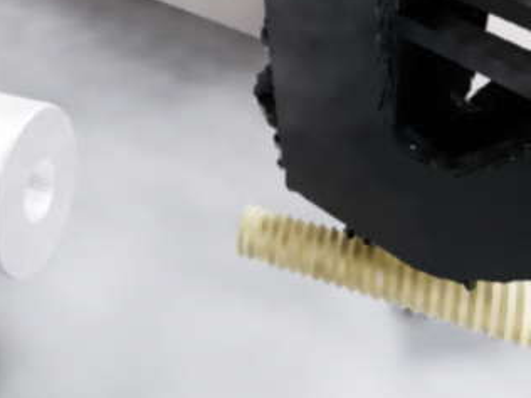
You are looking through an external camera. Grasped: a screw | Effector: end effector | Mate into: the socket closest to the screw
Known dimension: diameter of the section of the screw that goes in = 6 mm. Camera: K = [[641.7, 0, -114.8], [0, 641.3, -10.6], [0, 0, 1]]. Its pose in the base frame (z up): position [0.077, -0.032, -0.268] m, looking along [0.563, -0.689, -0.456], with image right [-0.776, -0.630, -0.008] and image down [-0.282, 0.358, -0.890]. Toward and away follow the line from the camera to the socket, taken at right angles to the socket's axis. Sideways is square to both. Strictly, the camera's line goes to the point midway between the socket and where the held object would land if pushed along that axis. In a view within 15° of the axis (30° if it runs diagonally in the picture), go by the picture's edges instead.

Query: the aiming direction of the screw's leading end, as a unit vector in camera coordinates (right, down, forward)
[-0.74, -0.08, 0.67]
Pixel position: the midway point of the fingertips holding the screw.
[361, 221]
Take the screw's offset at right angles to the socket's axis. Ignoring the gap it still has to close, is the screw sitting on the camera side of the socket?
No
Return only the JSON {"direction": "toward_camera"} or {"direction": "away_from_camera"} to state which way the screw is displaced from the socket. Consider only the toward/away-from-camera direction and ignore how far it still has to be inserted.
{"direction": "away_from_camera"}
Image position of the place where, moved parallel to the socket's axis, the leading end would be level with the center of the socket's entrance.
[57, 175]
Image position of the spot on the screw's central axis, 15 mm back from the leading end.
[418, 281]
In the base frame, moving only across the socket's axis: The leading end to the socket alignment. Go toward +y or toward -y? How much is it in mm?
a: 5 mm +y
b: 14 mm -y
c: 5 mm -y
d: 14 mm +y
a
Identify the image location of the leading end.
[244, 229]
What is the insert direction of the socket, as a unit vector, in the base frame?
[0.98, 0.00, -0.22]
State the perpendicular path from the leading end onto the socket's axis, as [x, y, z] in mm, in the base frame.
[0.2, 4.9, 0.9]
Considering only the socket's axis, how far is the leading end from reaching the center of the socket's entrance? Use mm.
22 mm
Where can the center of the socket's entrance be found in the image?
[40, 191]
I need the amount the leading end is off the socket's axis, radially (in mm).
5
